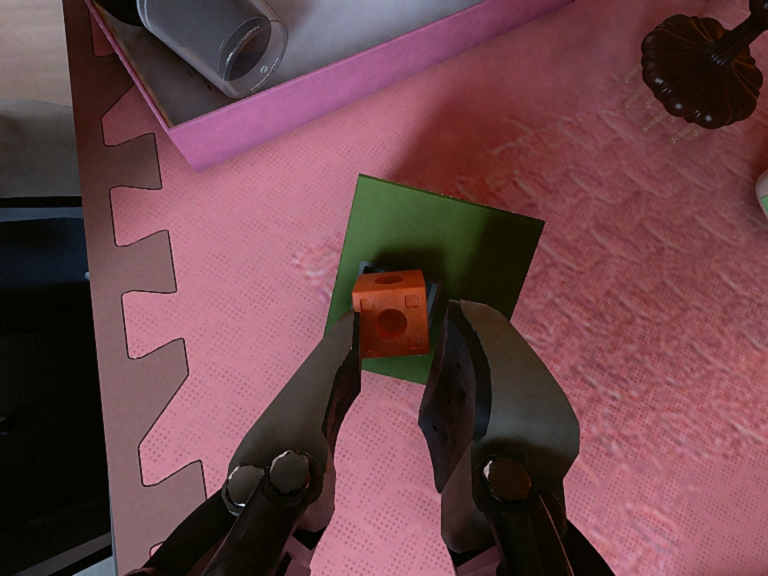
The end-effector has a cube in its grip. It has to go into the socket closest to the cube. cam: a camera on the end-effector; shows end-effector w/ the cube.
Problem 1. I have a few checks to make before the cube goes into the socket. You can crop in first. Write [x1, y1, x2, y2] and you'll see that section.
[330, 200, 500, 370]
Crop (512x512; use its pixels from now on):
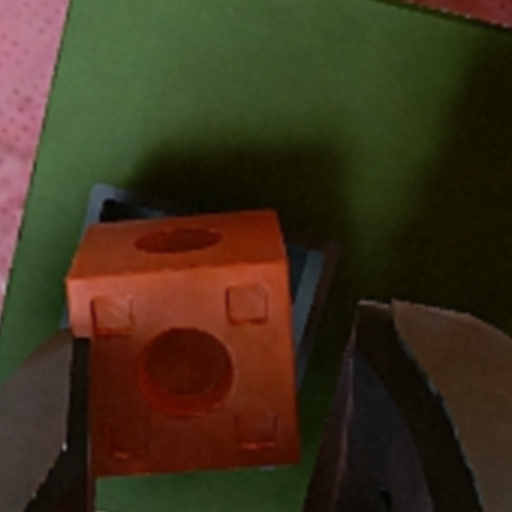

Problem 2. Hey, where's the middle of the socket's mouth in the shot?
[187, 331]

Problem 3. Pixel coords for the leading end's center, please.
[188, 305]

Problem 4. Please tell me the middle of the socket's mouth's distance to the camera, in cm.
12.6 cm

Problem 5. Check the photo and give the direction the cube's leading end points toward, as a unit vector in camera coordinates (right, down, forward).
[0.04, -0.27, 0.96]

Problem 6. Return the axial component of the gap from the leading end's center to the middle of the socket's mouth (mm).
0.7

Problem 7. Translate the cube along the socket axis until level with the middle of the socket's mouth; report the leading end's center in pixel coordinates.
[189, 303]

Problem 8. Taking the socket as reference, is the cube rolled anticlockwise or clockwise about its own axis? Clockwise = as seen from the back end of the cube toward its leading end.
Anticlockwise

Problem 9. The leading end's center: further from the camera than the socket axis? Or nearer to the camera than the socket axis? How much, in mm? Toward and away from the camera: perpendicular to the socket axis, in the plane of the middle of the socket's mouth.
3.1 mm nearer

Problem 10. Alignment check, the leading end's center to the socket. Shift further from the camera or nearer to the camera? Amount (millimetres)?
3.1 mm further

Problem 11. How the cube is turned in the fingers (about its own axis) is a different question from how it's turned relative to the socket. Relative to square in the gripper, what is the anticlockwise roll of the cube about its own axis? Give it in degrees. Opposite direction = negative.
8
